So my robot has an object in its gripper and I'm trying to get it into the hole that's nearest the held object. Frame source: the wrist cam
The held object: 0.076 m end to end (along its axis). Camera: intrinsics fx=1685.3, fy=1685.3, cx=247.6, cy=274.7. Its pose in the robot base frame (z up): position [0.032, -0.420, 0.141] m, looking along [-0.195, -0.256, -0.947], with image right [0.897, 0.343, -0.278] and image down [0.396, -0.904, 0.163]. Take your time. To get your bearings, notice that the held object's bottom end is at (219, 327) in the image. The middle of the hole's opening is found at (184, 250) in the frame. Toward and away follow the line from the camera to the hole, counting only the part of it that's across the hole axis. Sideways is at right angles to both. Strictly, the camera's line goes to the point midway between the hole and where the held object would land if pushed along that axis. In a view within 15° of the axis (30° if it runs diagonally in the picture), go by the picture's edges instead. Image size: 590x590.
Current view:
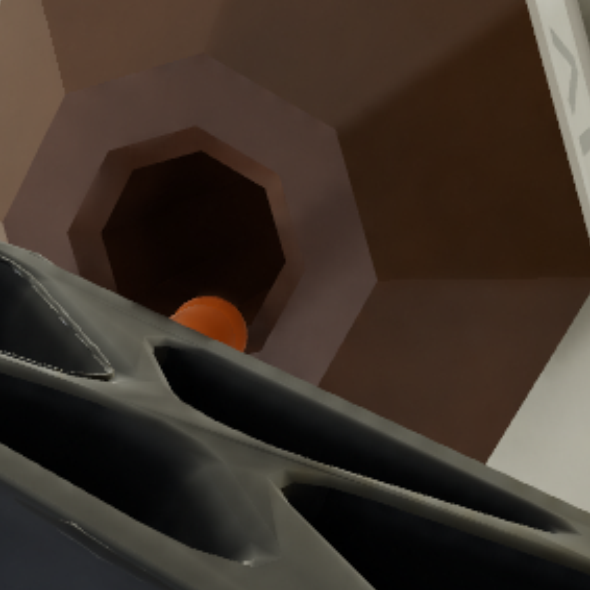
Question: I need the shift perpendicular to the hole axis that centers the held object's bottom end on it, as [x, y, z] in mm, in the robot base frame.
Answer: [-3.8, 3.3, 0.0]
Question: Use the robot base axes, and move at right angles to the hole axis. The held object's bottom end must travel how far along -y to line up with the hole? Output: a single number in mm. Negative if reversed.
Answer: -3
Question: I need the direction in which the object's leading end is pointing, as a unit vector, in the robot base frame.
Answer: [0.00, 0.00, -1.00]
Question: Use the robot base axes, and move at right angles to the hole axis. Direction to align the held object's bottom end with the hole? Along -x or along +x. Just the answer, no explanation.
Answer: -x
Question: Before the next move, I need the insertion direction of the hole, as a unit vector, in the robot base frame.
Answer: [0.00, 0.00, -1.00]
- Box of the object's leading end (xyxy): [185, 292, 253, 362]
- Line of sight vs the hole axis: 20 degrees
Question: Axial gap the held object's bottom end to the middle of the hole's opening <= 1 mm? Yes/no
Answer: Yes
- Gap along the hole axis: 1 mm
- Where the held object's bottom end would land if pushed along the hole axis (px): (222, 325)
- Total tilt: 0 degrees
